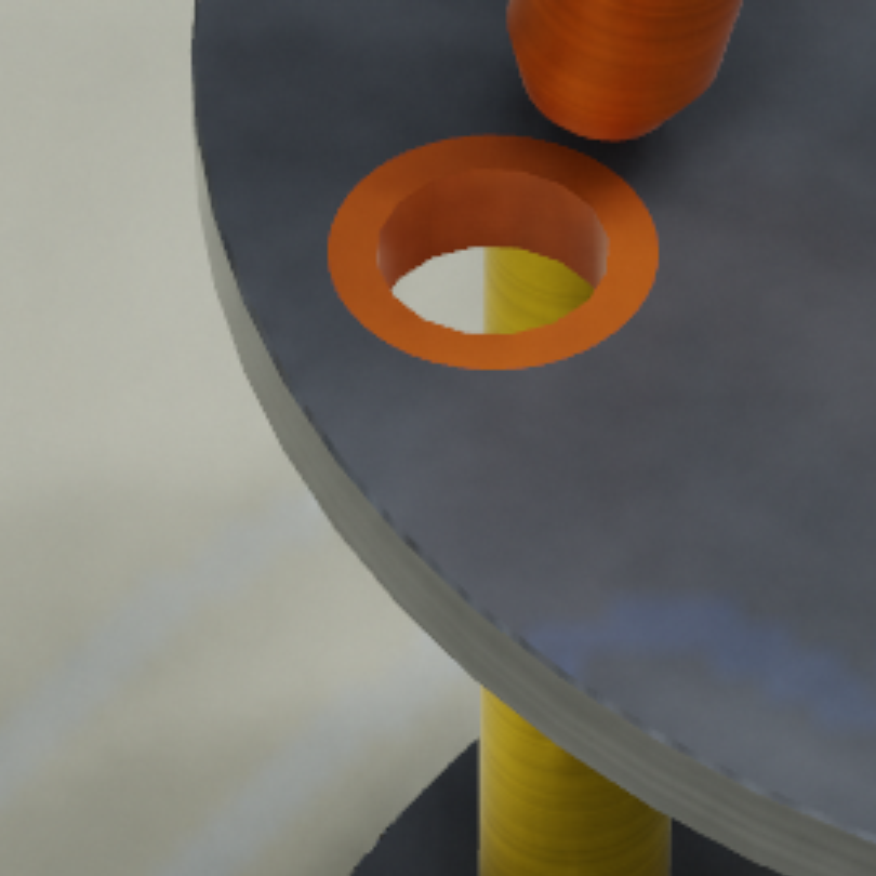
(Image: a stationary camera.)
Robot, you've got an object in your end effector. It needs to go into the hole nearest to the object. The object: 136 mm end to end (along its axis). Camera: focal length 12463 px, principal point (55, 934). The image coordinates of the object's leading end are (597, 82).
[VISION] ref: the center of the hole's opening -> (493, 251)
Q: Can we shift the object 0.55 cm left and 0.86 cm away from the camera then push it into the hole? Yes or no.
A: No. That move goes the wrong way. Tilt the object's rear end 13° left and 2° away from the camera, pivoting on its bottom. Shift the object 0.55 cm left and 0.86 cm towards the camera. Then push it straight in.
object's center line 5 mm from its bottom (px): (618, 20)
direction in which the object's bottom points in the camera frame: [-0.20, 0.62, 0.76]
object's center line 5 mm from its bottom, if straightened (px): (598, 16)
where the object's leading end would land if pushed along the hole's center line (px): (596, 141)
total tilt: 13°
